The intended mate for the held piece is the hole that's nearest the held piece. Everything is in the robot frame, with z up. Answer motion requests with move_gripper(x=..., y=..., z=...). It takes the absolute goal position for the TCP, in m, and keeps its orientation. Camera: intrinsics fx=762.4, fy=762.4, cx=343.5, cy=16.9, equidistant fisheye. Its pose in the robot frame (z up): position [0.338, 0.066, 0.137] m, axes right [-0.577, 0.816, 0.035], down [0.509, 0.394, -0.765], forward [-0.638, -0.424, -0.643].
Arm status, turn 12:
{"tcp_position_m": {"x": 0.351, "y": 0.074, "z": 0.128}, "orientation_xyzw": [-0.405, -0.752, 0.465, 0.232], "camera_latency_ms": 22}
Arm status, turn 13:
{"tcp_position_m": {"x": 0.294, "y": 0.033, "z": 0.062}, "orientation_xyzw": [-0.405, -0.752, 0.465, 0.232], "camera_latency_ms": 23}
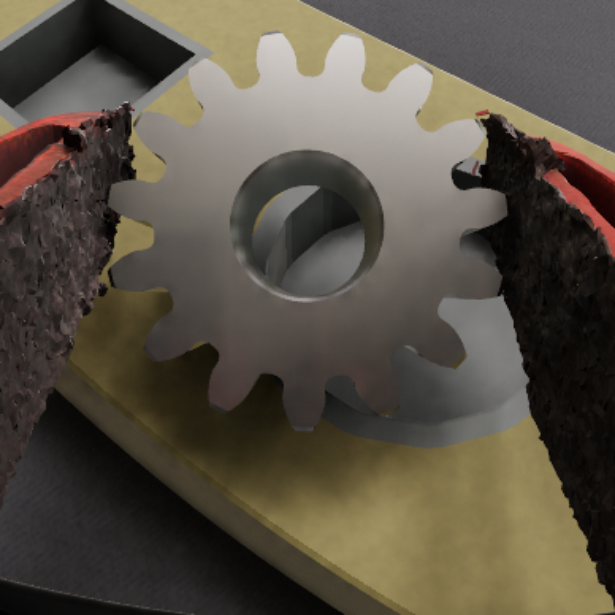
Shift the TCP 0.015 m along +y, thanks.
move_gripper(x=0.294, y=0.048, z=0.062)
